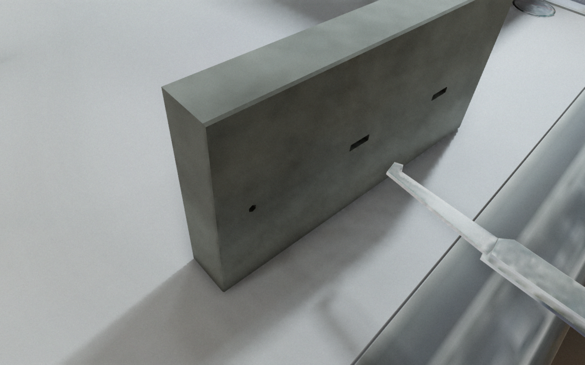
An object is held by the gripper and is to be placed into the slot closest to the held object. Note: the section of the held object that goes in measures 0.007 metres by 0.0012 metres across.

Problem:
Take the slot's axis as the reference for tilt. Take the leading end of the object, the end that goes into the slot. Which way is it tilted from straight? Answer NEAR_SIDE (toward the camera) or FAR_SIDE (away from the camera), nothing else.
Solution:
FAR_SIDE
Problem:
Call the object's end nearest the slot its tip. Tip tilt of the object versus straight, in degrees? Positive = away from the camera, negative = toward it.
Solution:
+3°
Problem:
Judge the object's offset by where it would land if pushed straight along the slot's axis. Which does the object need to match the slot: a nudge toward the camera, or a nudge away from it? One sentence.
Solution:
It needs a nudge toward the camera.
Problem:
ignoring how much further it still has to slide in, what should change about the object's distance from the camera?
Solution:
make it closer
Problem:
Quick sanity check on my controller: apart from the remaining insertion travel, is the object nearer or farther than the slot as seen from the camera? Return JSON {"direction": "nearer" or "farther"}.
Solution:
{"direction": "farther"}
